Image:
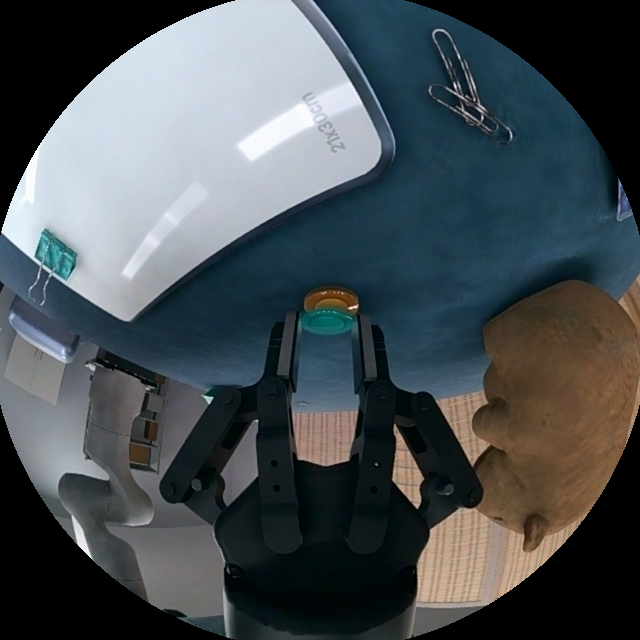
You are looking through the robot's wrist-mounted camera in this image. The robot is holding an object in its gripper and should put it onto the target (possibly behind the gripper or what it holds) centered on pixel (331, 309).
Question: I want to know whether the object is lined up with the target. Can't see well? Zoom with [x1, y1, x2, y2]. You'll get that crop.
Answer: [280, 250, 380, 350]
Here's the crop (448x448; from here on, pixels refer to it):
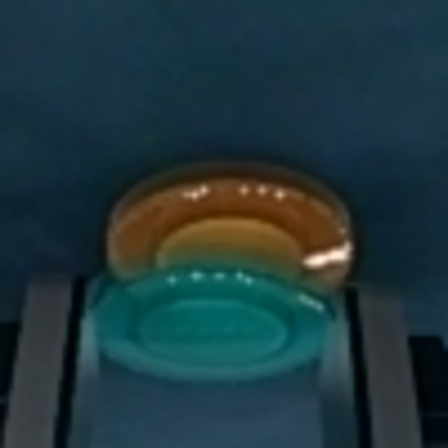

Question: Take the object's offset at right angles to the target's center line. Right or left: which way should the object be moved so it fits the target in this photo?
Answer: right

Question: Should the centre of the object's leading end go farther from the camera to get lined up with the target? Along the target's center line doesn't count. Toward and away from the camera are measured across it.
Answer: No

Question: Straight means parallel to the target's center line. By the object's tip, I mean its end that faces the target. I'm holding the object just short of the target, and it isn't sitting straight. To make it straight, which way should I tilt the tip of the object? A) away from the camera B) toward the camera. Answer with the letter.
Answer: A

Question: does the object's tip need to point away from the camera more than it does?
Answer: yes

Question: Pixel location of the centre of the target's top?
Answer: [229, 267]

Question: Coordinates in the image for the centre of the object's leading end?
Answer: [212, 294]

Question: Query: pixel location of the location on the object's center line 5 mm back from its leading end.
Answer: [212, 331]

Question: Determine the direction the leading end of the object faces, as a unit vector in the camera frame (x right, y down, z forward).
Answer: [0.04, -0.89, 0.45]

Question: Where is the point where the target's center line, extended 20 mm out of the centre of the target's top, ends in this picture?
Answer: [229, 416]

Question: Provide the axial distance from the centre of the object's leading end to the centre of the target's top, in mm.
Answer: 2.8 mm

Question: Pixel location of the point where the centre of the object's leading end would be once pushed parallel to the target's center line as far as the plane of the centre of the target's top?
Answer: [213, 275]
